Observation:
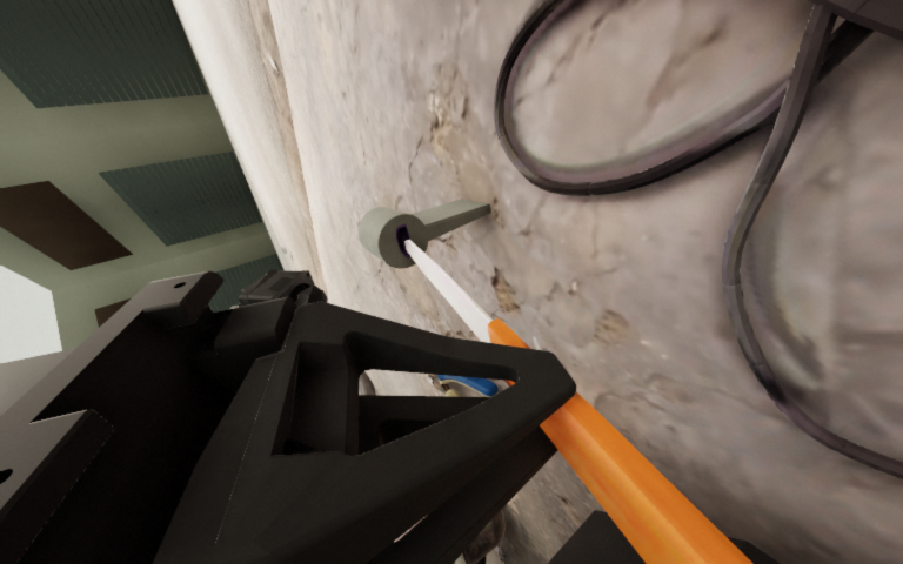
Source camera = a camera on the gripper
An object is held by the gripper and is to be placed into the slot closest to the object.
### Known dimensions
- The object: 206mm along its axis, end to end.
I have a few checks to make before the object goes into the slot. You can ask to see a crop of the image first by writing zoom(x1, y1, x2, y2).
zoom(360, 180, 480, 300)
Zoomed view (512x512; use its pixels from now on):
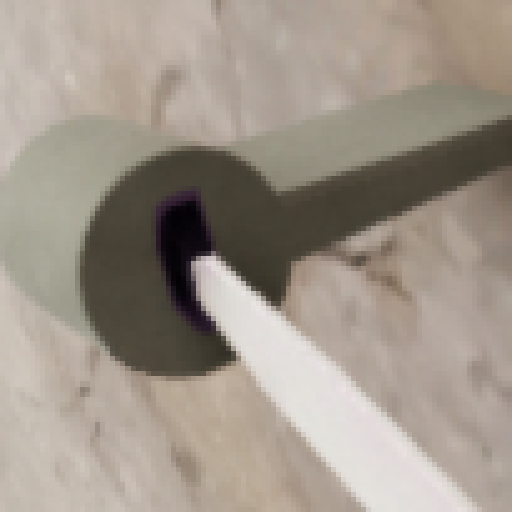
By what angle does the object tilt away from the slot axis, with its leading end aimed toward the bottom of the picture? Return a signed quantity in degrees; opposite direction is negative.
-10.4
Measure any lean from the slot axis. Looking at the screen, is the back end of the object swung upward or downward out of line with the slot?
downward
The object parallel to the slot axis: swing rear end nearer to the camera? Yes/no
No
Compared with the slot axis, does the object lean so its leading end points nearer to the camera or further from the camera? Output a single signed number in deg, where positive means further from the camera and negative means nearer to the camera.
2.8
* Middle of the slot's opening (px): (191, 266)
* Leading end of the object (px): (199, 280)
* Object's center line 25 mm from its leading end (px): (258, 346)
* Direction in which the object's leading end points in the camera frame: [-0.43, -0.45, 0.78]
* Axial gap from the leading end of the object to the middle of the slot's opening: 3.2 mm
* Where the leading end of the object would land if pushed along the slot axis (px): (189, 275)
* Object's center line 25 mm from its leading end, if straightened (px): (281, 320)
